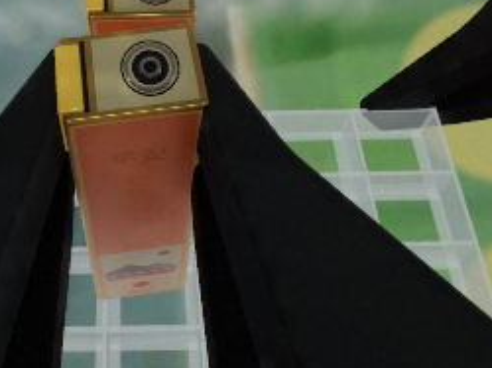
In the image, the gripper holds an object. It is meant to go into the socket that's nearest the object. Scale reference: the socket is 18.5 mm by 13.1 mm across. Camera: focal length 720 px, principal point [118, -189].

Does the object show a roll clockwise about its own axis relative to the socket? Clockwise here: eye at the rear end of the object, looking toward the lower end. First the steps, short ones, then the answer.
Across its lower end, its midline runs from [94, 268] to [181, 256]
Matched to the socket, that would run from [94, 263] to [181, 262]
So it's rolled about 7° counterclockwise
So: No

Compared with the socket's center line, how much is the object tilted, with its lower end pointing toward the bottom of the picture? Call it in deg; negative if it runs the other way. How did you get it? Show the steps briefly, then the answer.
Lower end at [138, 262]
50 mm back along its center line: [134, 167]
If it were straight, that would be at [130, 174]
The difference has a component of 7.1 px toward the top of the picture
At about 6.99 px/mm, that's 7.1 / 6.99 = 1.0 mm
Its rear end leans asin(1.0 / 50) = 1° that way, so its lower end points toward the bottom of the picture
So: 1

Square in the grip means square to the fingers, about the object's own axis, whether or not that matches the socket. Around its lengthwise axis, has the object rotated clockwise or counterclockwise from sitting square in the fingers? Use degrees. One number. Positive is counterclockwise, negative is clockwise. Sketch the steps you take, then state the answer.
Across its lower end, its midline runs from [94, 268] to [181, 256]
Square in the fingers, that would run from [94, 263] to [181, 262]
So it's rolled about 7° counterclockwise
So: 7

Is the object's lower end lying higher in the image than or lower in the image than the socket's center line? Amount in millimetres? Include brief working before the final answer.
Lower end at [138, 262], socket at [152, 286]
Gap along the axis ≈ 7.1 mm
Pushed straight in, it lands at [138, 271]
Its miss has a component of 14.9 px toward the top of the picture
Scale that way ≈ 5.68 px/mm
Offset = 14.9 / 5.68 = 2.6 mm
So: 2.6 mm higher
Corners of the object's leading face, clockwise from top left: [92, 237], [176, 225], [186, 289], [97, 302]
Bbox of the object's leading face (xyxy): [92, 225, 186, 302]
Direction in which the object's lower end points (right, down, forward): [0.03, 0.72, 0.69]
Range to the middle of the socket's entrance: 17.6 cm
